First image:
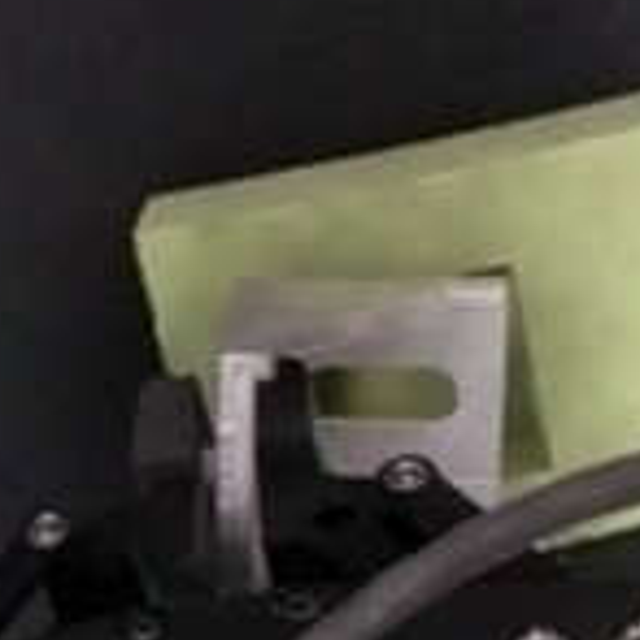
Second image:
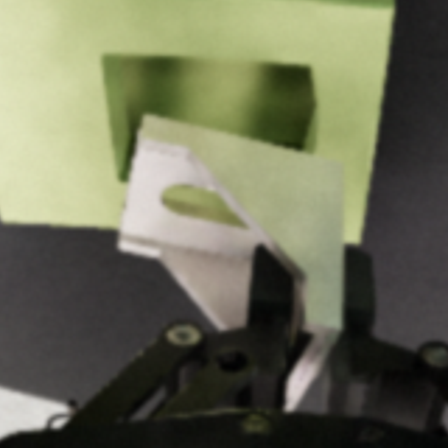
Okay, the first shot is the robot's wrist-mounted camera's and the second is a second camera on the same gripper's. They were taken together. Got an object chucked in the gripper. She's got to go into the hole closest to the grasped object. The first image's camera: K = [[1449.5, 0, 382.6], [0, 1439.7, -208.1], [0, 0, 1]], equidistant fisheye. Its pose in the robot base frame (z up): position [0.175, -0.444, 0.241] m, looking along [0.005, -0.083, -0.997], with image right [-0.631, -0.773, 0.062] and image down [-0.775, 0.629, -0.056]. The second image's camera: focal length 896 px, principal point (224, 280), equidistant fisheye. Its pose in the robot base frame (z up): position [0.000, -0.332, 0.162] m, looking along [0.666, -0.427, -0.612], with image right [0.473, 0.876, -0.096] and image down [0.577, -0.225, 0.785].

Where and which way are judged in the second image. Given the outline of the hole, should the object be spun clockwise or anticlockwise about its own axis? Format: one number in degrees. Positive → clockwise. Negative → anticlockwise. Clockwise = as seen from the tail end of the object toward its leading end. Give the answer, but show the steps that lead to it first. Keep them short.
Across its leading end, its midline runs from (143, 168) to (314, 206)
Matched to the hole, that would run from (143, 181) to (318, 192)
So it's rolled about 13° clockwise
So: -13

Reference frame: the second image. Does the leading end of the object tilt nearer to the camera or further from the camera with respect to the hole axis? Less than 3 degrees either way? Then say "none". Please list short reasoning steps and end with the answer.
Leading end at (229, 187)
30 mm back along its center line: (214, 307)
If it were straight, that would be at (214, 305)
The difference has a component of 2.2 px further from the camera
At about 3.21 px/mm, that's 2.2 / 3.21 = 0.7 mm
Its tail end leans asin(0.7 / 30) = 1° that way, so its leading end points nearer to the camera
So: none

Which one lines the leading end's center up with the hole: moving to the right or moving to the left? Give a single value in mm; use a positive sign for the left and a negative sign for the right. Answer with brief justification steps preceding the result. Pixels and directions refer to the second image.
Leading end at (229, 187), hole at (212, 127)
Gap along the axis ≈ 9.6 mm
Pushed straight in, it lands at (234, 154)
Its miss has a component of 25.5 px to the right
Scale that way ≈ 4.81 px/mm
Offset = 25.5 / 4.81 = 5.3 mm
So: 5.3

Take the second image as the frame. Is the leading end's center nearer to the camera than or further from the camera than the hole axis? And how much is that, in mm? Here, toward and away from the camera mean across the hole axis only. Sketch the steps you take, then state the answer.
The second image: leading end at (229, 187), hole at (212, 127)
The first image: leading end at (362, 383), hole at (397, 399)
Let g be the gap along the axis, d the offset away from the second image's camera, and s the offset to the right in the second image
s ≈ 5.3 mm
In the second image it looks 11.5 mm out along the axis: 0.68 g + 0.73 d - 0.02 s = 11.5
In the first image it looks -3.4 mm out along the axis: 0.36 g - 0.93 d - 0.09 s = -3.4
Solving: g = 9.7 mm, d = 6.9 mm
So: 6.9 mm further

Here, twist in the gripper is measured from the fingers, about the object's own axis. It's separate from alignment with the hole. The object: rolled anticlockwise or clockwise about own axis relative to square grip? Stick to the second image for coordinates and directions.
Clockwise
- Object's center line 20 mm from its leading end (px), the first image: (369, 429)
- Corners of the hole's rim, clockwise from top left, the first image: (235, 320), (512, 262), (553, 469), (286, 525)
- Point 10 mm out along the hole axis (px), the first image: (402, 422)
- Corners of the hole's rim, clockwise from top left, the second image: (99, 53), (323, 63), (312, 194), (117, 182)
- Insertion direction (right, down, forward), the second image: [0.10, -0.79, 0.61]
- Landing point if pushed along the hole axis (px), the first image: (359, 362)
